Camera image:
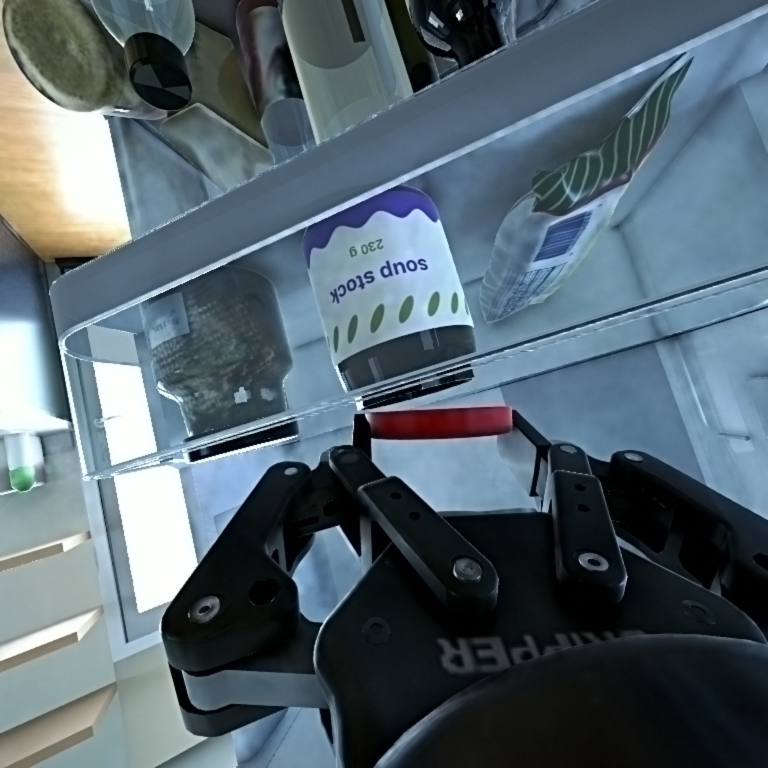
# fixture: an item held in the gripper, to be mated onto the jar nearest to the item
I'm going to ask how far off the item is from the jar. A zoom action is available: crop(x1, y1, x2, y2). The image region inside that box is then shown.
crop(330, 280, 600, 550)
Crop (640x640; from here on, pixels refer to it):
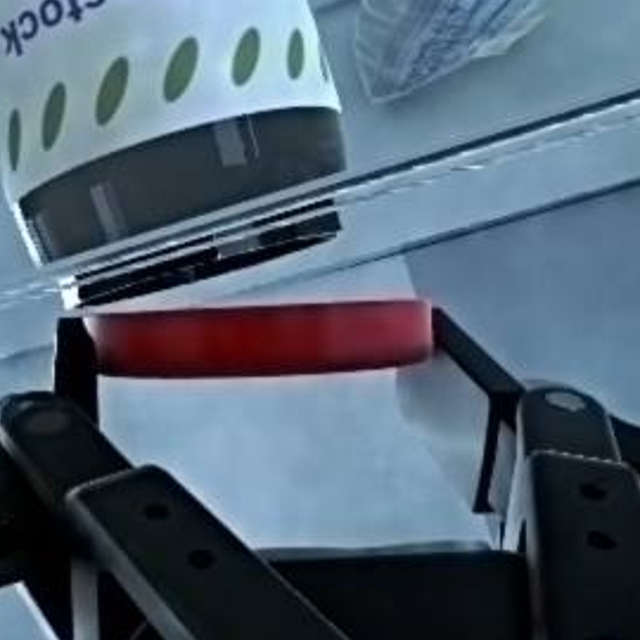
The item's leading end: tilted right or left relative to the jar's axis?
right
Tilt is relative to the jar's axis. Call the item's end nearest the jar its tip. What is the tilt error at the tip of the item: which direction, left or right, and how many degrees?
Right, 12.1°
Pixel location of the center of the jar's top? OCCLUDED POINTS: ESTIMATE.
[205, 273]
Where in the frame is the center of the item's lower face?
[251, 307]
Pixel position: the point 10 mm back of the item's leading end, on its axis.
[254, 360]
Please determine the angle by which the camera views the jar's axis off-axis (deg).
86.9°
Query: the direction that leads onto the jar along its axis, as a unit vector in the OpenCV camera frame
[-0.25, -0.96, 0.11]
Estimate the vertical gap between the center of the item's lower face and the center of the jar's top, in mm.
9 mm
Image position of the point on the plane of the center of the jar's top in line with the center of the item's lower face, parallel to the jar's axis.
[239, 262]
